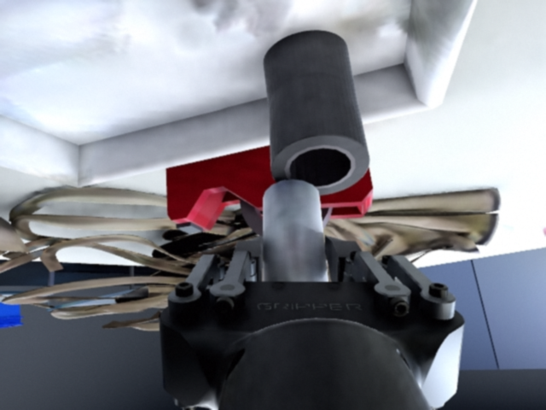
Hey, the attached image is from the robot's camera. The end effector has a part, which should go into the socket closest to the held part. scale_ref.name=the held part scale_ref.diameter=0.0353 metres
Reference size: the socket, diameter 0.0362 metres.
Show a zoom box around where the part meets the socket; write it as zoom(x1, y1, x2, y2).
zoom(160, 120, 370, 330)
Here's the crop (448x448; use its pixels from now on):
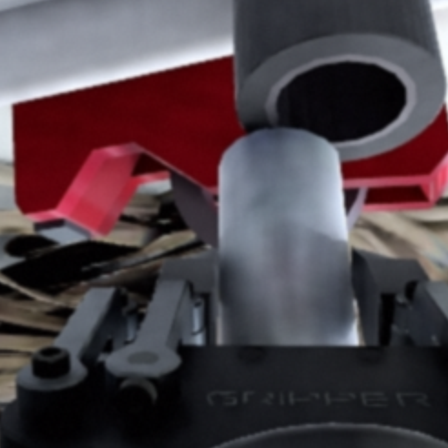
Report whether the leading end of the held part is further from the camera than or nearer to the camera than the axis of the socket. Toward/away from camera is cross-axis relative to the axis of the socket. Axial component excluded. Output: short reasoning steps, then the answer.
Leading end at (279, 160), socket at (340, 104)
Gap along the axis ≈ 2.4 mm
Pushed straight in, it lands at (278, 153)
Its miss has a component of 42.9 px further from the camera
Scale that way ≈ 2.03 px/mm
Offset = 42.9 / 2.03 = 21.1 mm
=> further
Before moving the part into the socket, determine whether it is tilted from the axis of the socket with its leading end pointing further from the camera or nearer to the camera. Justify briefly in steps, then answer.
If it were straight, the part would be seen about 56° from end-on
It's seen about 53° from end-on
Its tail end leans 56 - 53 = 3° nearer to the camera, so its leading end points further from the camera
=> further
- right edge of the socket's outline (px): (407, 98)
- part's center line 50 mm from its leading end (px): (287, 311)
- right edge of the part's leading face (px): (337, 155)
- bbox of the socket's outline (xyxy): [274, 60, 406, 143]
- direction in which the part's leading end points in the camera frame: [-0.01, -0.81, 0.58]
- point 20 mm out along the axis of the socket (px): (347, 164)
